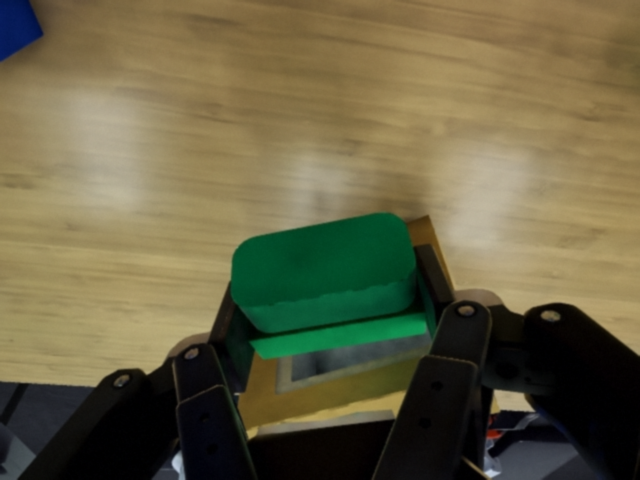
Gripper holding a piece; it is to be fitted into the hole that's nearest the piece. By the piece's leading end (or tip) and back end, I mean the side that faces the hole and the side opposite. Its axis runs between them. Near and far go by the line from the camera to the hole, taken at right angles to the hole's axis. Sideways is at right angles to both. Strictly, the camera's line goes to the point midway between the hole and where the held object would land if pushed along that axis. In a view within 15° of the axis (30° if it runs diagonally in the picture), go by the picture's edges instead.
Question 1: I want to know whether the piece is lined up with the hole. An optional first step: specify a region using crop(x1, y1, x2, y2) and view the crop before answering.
crop(220, 130, 540, 450)
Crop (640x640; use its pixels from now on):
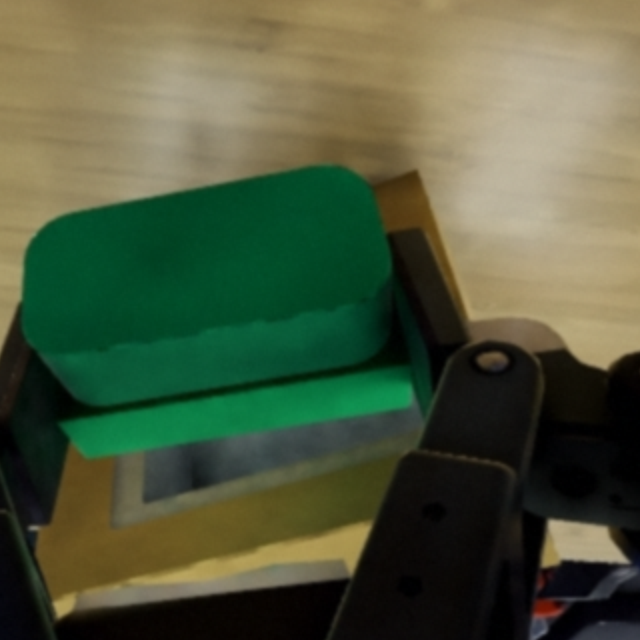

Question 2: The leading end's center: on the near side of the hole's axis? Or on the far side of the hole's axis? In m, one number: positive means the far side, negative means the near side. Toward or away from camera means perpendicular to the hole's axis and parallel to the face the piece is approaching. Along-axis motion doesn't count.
-0.001

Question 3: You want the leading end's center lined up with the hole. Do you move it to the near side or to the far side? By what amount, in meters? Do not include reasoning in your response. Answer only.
0.001 m to the far side

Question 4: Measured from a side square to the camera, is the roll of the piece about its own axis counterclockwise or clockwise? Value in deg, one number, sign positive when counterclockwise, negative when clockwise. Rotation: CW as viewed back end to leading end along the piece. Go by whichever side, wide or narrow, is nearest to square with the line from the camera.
-12

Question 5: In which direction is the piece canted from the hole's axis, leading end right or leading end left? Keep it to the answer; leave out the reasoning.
Left

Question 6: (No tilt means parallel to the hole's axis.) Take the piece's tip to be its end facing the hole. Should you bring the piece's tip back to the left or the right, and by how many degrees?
The right, 8°

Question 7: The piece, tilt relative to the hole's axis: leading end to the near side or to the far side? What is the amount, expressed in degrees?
18° to the far side

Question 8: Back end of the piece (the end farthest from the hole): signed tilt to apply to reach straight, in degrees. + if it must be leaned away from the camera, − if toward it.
18°

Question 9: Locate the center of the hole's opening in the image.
(273, 400)

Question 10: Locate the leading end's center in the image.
(235, 359)

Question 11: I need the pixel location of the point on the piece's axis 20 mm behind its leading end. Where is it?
(218, 312)

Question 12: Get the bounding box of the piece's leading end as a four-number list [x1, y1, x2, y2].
[83, 266, 412, 459]

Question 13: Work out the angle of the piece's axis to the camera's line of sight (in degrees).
27

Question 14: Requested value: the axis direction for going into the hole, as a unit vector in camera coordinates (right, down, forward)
[0.45, 0.65, 0.61]

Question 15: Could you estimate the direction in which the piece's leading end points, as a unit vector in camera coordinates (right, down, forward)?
[0.19, 0.57, 0.80]

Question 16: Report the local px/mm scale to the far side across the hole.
3.7

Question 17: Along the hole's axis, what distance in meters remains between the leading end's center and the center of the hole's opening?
0.019 m

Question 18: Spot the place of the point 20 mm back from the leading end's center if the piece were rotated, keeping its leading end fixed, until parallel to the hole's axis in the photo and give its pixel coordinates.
(189, 300)

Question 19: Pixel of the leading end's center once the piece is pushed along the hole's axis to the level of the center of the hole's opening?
(273, 407)

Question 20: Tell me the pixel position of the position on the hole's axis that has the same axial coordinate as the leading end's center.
(236, 351)
